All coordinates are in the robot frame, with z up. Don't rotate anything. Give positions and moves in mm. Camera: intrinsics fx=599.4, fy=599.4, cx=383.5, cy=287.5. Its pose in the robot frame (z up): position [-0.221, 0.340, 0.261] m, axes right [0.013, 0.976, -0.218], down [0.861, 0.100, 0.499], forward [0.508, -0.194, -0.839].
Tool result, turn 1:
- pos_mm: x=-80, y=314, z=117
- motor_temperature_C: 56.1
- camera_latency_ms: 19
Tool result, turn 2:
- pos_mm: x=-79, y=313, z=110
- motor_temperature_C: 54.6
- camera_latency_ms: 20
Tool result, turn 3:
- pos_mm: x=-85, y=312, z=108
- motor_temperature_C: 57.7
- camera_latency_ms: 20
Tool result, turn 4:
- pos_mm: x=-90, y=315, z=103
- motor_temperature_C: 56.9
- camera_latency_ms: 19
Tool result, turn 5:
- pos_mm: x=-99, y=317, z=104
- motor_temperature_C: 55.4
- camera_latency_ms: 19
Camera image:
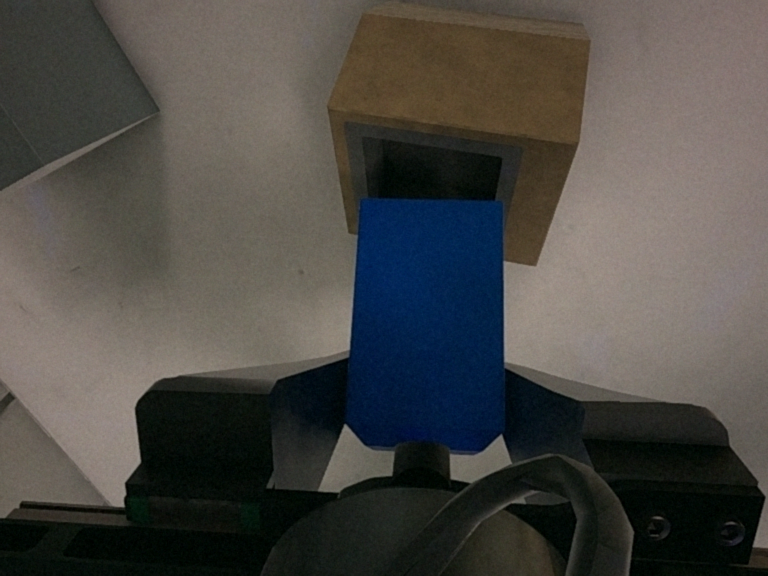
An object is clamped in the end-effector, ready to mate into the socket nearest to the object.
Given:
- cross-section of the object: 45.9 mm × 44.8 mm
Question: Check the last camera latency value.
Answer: 19 ms

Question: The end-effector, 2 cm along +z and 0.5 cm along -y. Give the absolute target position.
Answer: x=-99, y=312, z=124

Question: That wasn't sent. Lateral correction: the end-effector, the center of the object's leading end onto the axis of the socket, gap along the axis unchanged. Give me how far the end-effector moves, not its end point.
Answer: x=-4, y=-2, z=2
